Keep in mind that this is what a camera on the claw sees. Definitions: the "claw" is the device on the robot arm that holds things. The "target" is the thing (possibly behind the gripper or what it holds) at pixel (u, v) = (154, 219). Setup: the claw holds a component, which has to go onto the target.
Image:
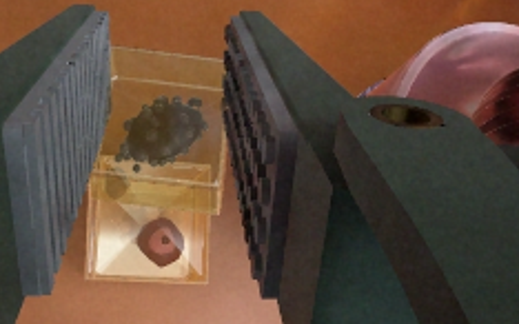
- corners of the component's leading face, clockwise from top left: [112, 76], [232, 91], [219, 215], [88, 200]
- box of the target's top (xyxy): [90, 153, 212, 285]
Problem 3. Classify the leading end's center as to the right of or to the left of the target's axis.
left
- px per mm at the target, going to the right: 3.9
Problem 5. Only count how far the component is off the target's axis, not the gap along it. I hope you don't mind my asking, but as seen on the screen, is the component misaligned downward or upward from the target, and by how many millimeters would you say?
Upward, 15.6 mm
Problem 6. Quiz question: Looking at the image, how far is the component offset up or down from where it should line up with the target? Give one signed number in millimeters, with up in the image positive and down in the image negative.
+15.6 mm
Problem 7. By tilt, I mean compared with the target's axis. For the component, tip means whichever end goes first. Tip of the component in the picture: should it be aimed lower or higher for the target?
higher
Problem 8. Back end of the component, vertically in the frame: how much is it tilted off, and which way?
8°, up
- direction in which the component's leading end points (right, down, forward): [-0.06, 0.34, 0.94]
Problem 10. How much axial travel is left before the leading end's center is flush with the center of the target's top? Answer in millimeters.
Unclear from nearly end-on: about 8 to 23 mm. A look from the side would settle it.
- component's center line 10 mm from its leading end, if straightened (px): [172, 131]
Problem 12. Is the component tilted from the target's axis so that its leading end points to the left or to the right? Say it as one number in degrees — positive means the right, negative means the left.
11
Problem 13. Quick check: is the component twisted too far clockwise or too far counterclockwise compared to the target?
clockwise
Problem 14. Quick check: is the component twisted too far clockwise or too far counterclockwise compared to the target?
clockwise
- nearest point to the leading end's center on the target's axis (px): [166, 210]
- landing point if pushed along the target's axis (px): [152, 159]
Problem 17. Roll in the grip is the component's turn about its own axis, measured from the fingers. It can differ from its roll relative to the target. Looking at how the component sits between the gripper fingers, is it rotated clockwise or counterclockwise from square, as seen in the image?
Clockwise
